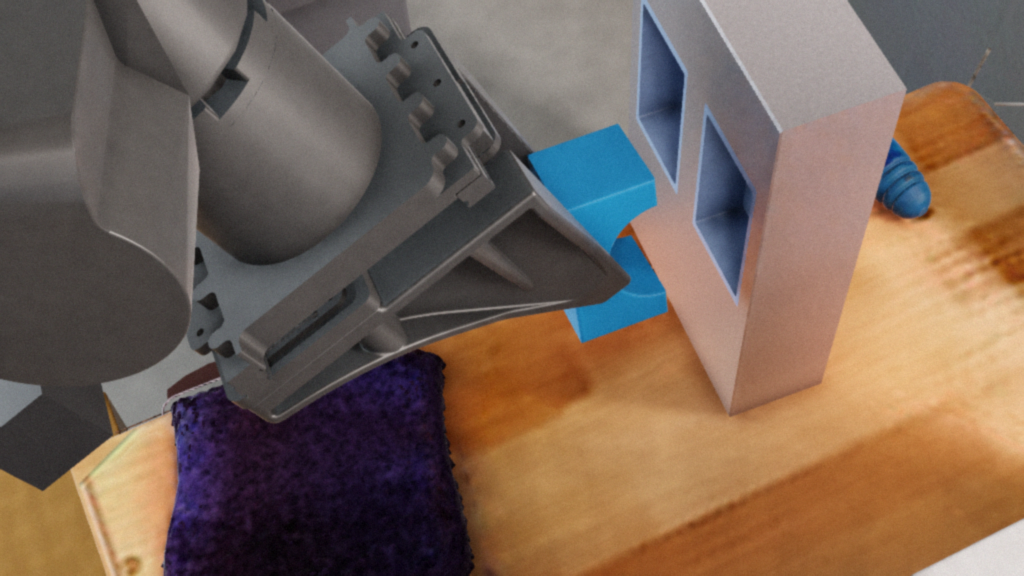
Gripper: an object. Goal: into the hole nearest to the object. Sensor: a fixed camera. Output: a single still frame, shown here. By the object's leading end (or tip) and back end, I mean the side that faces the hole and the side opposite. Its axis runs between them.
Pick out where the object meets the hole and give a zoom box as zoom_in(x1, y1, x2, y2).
zoom_in(450, 0, 900, 450)
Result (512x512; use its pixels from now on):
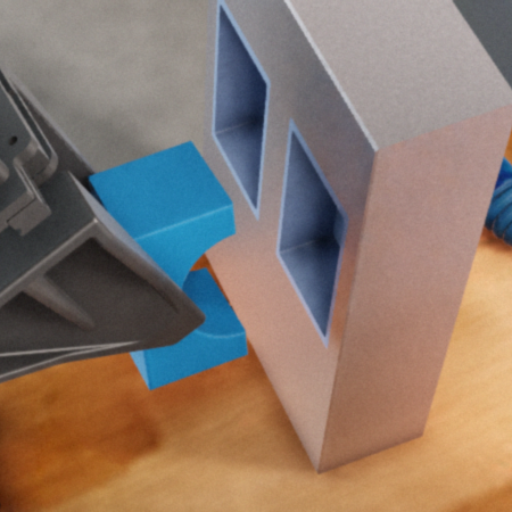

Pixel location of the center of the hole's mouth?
(309, 237)

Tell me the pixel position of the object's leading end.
(220, 249)

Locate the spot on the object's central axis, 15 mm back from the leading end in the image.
(170, 267)

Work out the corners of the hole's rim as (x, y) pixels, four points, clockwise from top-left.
(292, 129), (344, 220), (325, 338), (278, 252)

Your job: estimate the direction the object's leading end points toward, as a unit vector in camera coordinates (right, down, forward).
[0.93, -0.33, 0.14]

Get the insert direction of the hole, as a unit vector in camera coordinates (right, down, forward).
[0.93, -0.33, 0.14]

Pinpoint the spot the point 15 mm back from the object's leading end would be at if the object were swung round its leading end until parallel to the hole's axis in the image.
(170, 267)

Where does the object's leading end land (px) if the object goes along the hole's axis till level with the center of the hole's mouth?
(313, 217)

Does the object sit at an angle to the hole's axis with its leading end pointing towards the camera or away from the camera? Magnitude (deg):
0°

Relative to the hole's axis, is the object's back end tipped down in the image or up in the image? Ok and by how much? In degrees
down, 1°

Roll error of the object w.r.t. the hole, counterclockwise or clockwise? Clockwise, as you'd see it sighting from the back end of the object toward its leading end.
counterclockwise

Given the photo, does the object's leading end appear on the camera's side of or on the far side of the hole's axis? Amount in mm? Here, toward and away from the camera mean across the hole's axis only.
camera's side, 9.6 mm
